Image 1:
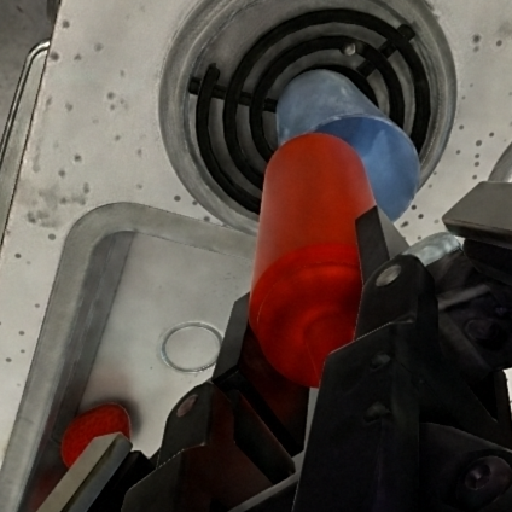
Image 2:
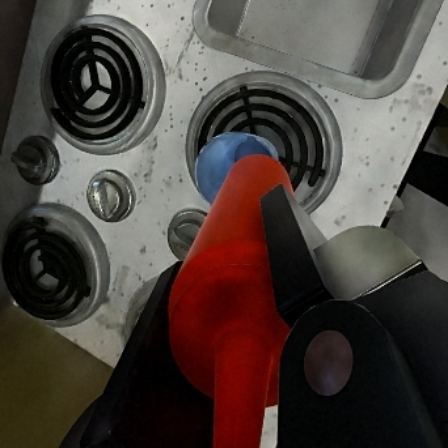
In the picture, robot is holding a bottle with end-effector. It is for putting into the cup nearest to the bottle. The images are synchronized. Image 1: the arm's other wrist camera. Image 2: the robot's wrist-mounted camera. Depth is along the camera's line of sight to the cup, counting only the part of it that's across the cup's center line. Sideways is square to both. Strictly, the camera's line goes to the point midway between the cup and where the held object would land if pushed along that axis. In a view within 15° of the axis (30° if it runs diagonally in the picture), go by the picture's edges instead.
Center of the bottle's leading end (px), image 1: (315, 180)
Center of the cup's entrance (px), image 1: (351, 180)
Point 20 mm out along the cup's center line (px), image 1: (365, 207)
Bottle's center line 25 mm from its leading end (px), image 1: (318, 210)
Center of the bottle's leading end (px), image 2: (257, 184)
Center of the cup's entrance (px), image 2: (235, 174)
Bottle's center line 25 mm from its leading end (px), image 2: (256, 204)
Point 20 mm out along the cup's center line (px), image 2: (225, 183)
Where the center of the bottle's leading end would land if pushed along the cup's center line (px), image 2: (259, 181)
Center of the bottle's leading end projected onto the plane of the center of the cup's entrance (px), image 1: (312, 173)
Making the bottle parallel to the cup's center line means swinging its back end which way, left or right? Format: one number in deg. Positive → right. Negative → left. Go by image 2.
-7
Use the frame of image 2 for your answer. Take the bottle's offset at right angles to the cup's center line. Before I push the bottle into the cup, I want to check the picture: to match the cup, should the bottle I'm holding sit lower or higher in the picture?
higher
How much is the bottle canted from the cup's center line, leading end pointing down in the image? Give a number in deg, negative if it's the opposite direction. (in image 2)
-5
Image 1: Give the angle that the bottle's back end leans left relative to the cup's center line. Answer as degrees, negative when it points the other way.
5
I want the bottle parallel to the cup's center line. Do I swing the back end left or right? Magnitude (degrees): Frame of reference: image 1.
5° right
